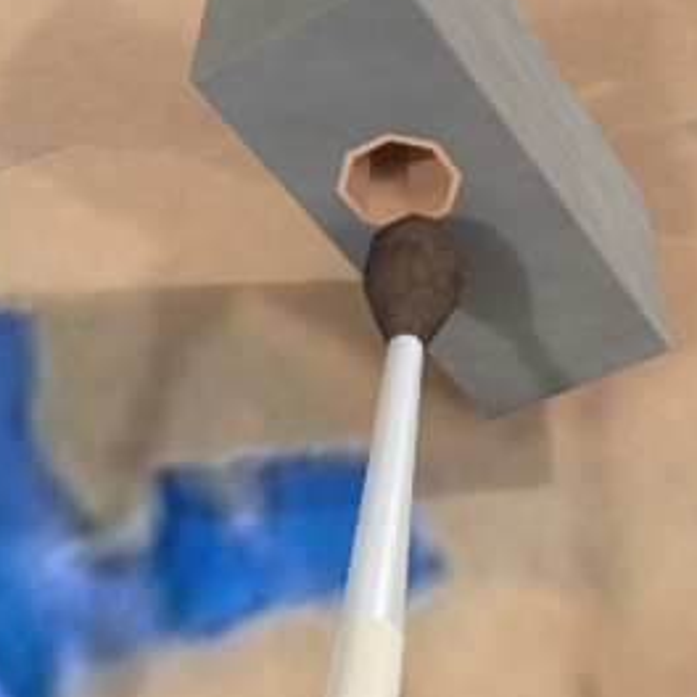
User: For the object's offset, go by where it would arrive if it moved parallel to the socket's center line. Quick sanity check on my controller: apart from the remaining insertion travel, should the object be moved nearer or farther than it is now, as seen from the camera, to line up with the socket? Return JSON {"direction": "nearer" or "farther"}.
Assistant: {"direction": "nearer"}
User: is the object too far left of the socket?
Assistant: no
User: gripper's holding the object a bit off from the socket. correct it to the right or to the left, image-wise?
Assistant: to the left
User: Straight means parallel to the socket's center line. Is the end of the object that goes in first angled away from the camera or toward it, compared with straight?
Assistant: away
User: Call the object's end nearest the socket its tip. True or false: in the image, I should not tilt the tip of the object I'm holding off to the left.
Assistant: False
